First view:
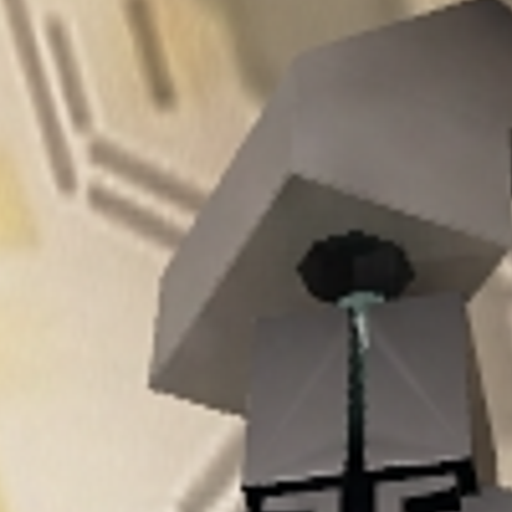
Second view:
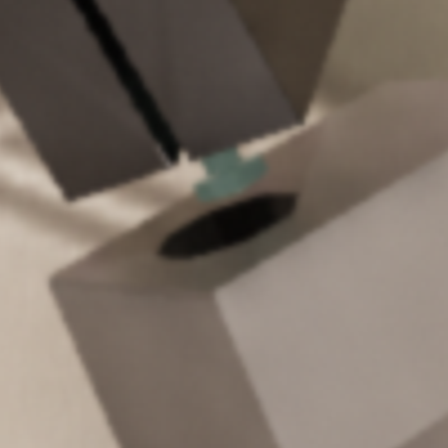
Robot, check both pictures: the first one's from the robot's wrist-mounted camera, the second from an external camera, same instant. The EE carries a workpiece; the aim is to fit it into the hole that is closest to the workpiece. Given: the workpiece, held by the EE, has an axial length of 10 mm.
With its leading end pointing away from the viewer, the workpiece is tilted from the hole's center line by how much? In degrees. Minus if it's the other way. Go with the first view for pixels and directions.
-4.2
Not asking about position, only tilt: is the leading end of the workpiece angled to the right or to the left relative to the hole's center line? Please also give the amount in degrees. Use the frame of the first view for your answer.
7.8° left
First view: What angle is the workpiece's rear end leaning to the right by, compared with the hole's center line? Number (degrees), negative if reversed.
7.8
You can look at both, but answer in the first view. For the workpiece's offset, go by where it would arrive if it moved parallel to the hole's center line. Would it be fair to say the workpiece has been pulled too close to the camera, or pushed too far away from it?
pushed
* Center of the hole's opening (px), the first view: x=356, y=271
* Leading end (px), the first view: x=360, y=306
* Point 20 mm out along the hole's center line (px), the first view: x=350, y=473
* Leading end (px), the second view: x=237, y=191
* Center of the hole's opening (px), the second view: x=227, y=225
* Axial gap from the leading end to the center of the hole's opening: 1.0 mm
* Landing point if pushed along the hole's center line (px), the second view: x=244, y=206
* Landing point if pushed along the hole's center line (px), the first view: x=360, y=296
